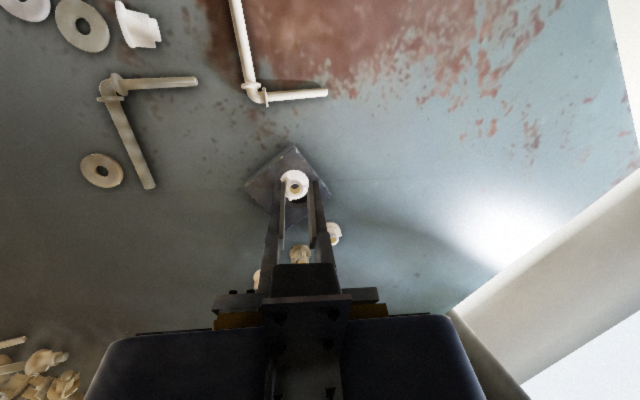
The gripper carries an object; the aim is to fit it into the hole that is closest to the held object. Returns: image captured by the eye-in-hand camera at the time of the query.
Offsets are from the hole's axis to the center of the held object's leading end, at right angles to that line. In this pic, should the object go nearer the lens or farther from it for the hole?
Farther
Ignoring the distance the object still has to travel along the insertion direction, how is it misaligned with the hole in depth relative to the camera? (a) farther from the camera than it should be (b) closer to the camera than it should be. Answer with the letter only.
b
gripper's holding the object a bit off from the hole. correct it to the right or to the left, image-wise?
to the right
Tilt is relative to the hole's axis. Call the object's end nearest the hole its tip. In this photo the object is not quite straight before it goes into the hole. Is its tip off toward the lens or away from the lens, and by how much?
Away from the lens, 7.5°
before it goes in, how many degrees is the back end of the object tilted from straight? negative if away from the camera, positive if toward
+7.5°
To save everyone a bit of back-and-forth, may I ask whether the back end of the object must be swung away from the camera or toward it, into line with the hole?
Away
